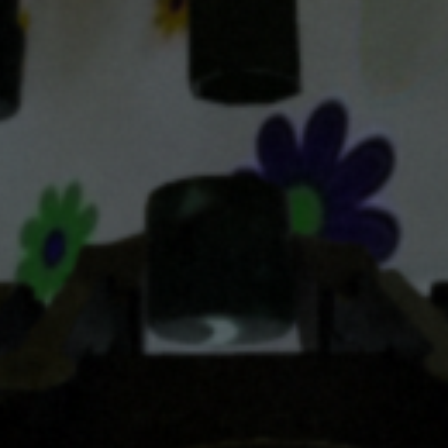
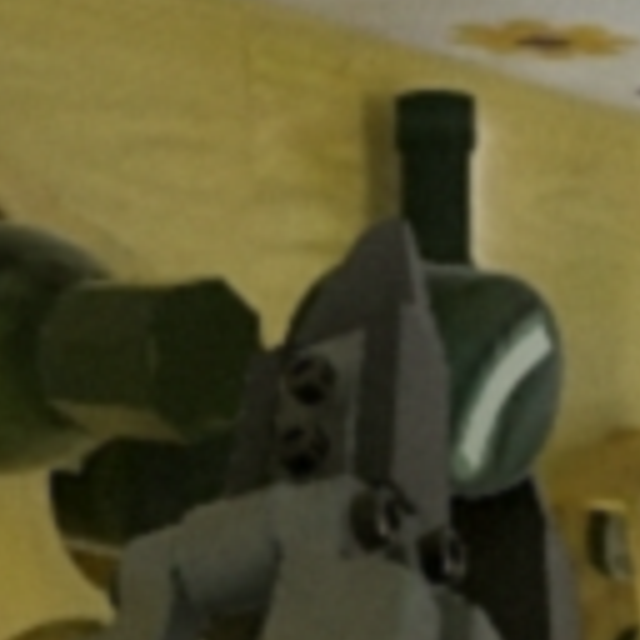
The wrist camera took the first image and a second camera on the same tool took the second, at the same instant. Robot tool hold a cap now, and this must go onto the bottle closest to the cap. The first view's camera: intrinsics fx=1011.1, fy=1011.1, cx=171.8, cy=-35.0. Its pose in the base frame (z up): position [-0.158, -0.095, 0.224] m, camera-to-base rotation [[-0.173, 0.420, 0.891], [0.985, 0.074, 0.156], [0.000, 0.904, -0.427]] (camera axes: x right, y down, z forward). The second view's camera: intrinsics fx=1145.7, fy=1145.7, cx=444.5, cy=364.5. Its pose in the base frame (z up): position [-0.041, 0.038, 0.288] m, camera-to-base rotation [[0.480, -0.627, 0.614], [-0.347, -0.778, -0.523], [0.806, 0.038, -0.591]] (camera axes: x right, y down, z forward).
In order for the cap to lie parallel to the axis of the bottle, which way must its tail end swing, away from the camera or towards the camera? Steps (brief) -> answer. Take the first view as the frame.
If it were straight, the cap would be seen about 78° from end-on
It's seen about 71° from end-on
Its tail end leans 78 - 71 = 7° towards the camera, so its leading end points away from the camera
Final answer: away
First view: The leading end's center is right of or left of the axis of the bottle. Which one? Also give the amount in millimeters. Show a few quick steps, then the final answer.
Leading end at (217, 195), bottle at (246, 88)
Gap along the axis ≈ 22.3 mm
Pushed straight on, it lands at (215, 98)
Its miss has a component of 30.5 px left
Scale that way ≈ 4.44 px/mm
Offset = 30.5 / 4.44 = 6.9 mm
Final answer: 6.9 mm left
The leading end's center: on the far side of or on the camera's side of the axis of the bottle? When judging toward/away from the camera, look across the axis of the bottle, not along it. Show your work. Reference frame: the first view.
The first view: leading end at (217, 195), bottle at (246, 88)
The second view: leading end at (354, 360), bottle at (206, 359)
Let g be the gap along the axis, d the offset away from the first view's camera, and s the offset to the right in the first view
s ≈ -6.9 mm
In the first view it looks 23.1 mm out along the axis: 0.95 g + 0.31 d = 23.1
In the second view it looks -1.0 mm across the axis (down is positive): -0.81 d - 0.58 s = -1.0
Solving: g = 22.3 mm, d = 6.2 mm
Final answer: far side
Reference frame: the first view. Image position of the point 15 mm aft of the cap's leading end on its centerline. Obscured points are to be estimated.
(219, 264)
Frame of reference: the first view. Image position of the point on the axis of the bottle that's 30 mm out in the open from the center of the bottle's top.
(250, 225)
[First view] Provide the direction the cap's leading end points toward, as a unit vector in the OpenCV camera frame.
[0.00, -0.85, 0.53]
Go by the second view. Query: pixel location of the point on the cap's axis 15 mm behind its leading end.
(428, 373)
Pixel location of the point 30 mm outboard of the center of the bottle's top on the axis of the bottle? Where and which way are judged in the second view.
(353, 366)
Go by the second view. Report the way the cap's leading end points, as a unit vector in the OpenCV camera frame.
[-0.75, -0.13, 0.65]
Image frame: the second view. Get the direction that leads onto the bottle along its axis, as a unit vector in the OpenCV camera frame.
[-0.81, -0.04, 0.59]
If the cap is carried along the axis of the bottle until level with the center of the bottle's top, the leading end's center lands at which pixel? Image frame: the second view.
(249, 355)
